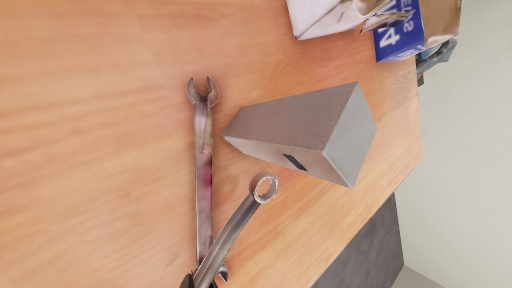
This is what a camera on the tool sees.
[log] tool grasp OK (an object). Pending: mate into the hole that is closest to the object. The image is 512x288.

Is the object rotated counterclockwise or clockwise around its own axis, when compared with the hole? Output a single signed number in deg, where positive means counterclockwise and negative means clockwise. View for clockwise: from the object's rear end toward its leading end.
-2
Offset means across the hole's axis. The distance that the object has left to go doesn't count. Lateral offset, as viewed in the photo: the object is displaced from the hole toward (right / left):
Left
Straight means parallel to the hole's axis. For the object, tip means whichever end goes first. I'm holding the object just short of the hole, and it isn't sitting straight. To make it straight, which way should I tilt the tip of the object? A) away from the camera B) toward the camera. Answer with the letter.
A
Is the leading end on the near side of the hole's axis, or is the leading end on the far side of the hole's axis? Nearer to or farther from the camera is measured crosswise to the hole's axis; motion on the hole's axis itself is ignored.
Near side
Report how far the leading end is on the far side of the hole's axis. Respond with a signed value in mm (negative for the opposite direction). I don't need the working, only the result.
-6.9
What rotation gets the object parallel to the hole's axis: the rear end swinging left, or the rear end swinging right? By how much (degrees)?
1° right
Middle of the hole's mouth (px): (295, 162)
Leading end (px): (272, 173)
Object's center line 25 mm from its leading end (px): (243, 223)
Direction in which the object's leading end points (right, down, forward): [0.52, -0.84, 0.13]
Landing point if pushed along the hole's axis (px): (284, 152)
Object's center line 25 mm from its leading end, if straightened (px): (242, 225)
